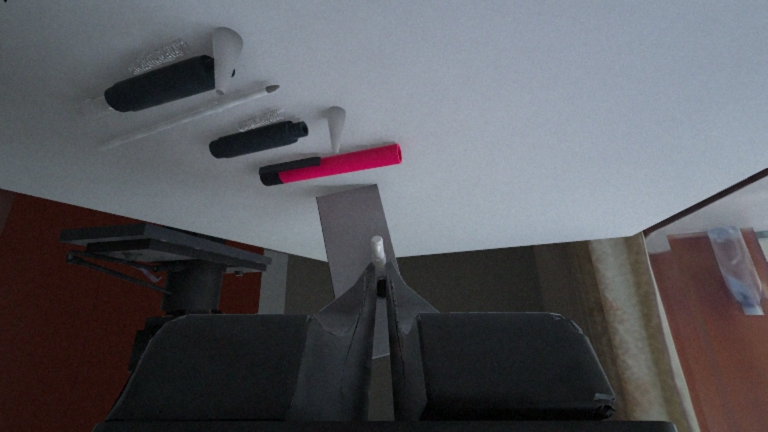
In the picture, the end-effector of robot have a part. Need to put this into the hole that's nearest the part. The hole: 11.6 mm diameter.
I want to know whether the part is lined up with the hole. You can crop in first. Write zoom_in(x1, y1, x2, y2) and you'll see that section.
zoom_in(330, 230, 430, 330)
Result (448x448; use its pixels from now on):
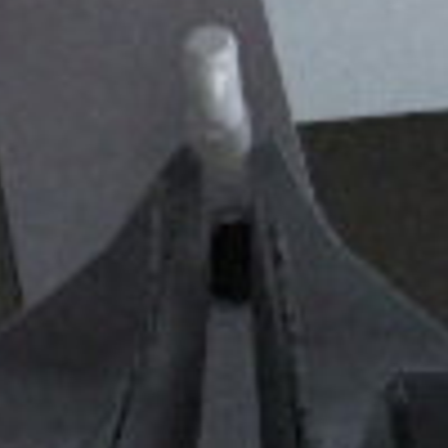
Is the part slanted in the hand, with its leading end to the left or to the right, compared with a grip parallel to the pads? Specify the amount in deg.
2° right
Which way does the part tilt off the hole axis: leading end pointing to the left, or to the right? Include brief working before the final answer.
Leading end at (224, 168)
20 mm back along its center line: (210, 53)
If it were straight, that would be at (219, 142)
The difference has a component of 10.0 px to the left
At about 10.17 px/mm, that's 10.0 / 10.17 = 1.0 mm
Its rear end leans asin(1.0 / 20) = 3° that way, so its leading end points to the right
Answer: right
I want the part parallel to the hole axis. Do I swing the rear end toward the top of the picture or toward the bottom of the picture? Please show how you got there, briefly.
Leading end at (224, 168)
20 mm back along its center line: (210, 53)
If it were straight, that would be at (219, 142)
The difference has a component of 93.8 px toward the top of the picture
At about 10.1 px/mm, that's 93.8 / 10.1 = 9.3 mm
Its rear end leans asin(9.3 / 20) = 28° that way, so its leading end points toward the bottom of the picture
Answer: down
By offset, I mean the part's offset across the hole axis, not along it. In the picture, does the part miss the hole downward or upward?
It misses upward in the picture.
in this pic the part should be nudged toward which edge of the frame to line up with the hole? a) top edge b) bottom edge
b
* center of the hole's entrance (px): (237, 257)
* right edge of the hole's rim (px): (281, 257)
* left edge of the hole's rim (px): (192, 257)
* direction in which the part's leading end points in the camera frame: [0.06, 0.70, 0.71]
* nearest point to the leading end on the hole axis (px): (232, 242)
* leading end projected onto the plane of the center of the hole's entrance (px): (230, 195)
